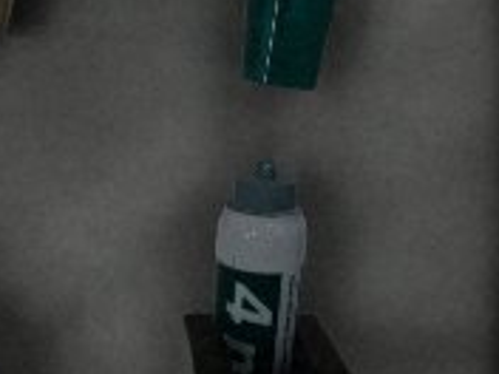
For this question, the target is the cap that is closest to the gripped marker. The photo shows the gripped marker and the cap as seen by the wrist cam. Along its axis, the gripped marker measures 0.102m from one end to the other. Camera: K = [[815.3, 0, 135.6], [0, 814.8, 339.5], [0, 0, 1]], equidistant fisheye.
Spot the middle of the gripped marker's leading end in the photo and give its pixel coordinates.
(267, 158)
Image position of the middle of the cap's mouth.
(278, 83)
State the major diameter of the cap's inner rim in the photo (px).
68
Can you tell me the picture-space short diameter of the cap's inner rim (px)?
5
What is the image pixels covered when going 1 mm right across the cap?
5.2
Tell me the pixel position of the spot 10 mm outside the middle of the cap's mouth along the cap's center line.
(270, 133)
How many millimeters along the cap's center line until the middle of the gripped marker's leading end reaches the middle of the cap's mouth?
14.0 mm
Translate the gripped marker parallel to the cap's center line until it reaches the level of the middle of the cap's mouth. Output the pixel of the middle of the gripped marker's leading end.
(278, 86)
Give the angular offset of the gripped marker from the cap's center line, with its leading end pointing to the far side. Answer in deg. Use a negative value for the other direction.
-2.2
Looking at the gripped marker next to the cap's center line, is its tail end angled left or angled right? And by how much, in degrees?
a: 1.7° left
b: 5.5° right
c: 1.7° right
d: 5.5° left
b
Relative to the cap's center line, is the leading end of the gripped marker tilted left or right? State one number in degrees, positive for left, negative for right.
5.5
